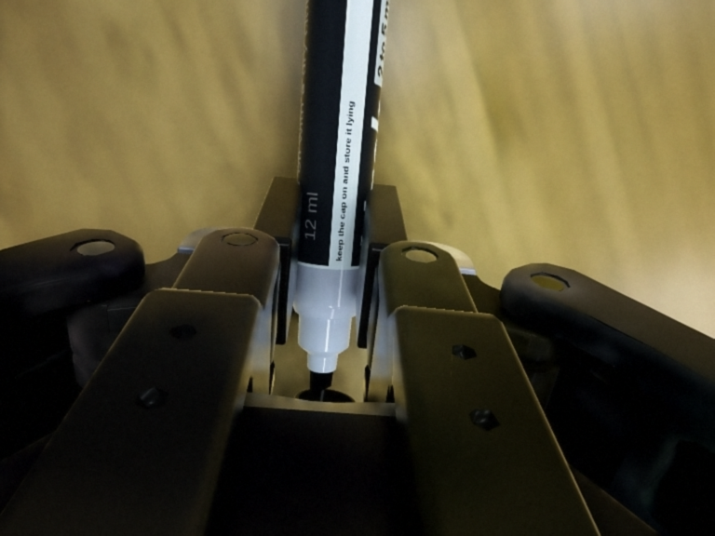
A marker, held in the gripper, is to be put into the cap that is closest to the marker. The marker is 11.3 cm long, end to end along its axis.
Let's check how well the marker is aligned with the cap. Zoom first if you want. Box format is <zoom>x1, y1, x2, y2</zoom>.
<zoom>240, 260, 420, 440</zoom>
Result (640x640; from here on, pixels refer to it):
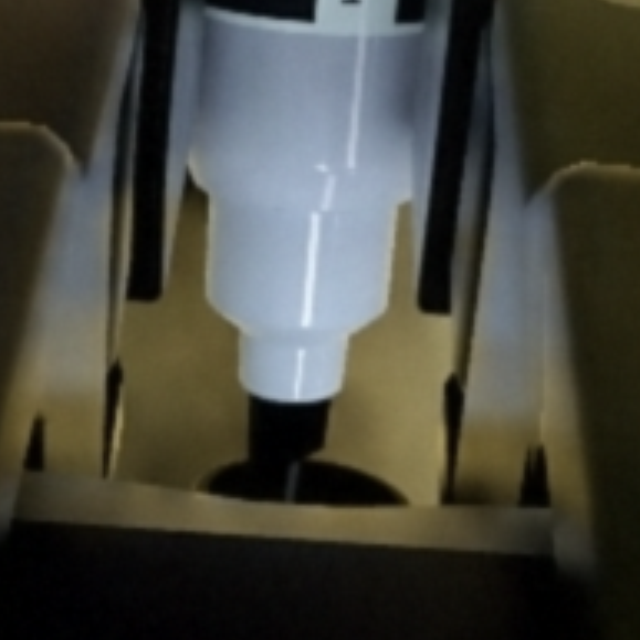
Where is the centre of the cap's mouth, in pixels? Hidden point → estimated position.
[304, 499]
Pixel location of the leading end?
[270, 478]
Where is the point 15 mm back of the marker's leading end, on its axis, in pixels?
[285, 266]
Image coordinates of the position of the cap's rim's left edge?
[208, 487]
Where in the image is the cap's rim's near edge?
[300, 541]
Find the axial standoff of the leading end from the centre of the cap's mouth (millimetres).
1
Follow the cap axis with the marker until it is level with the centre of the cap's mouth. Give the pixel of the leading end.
[269, 492]
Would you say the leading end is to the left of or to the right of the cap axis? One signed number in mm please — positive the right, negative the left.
-2
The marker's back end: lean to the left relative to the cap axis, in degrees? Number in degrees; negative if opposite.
3
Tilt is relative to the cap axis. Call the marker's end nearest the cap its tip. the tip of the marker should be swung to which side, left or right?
left
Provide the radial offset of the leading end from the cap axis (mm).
2
